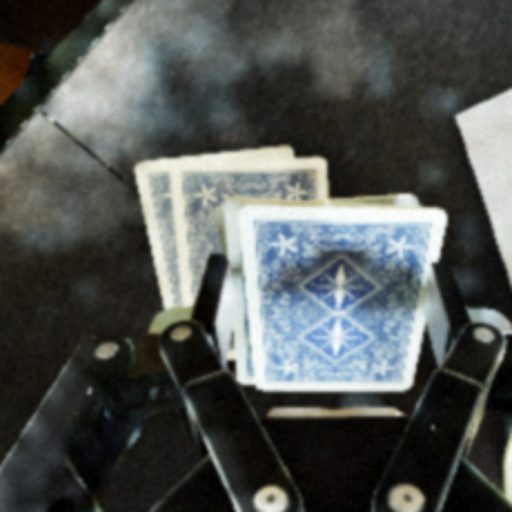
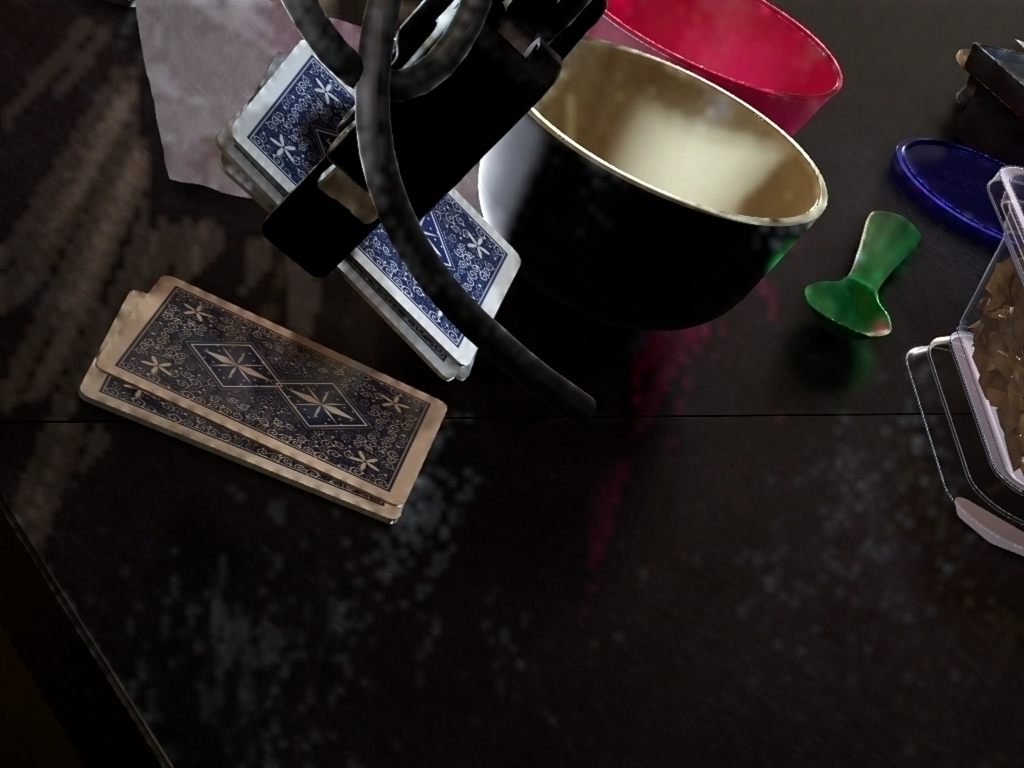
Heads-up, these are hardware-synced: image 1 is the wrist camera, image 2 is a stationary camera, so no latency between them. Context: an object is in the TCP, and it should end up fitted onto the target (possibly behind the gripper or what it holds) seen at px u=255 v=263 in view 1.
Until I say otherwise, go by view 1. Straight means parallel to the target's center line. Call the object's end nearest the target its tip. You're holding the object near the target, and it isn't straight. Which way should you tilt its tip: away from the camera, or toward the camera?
away

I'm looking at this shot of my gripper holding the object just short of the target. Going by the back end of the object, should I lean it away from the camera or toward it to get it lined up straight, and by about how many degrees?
Toward the camera, 21°

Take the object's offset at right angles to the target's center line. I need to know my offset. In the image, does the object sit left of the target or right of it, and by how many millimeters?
Right of it, 23.1 mm

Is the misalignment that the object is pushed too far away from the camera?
Yes

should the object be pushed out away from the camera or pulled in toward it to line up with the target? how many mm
pulled in toward the camera, 7.2 mm

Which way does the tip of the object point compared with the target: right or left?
Right
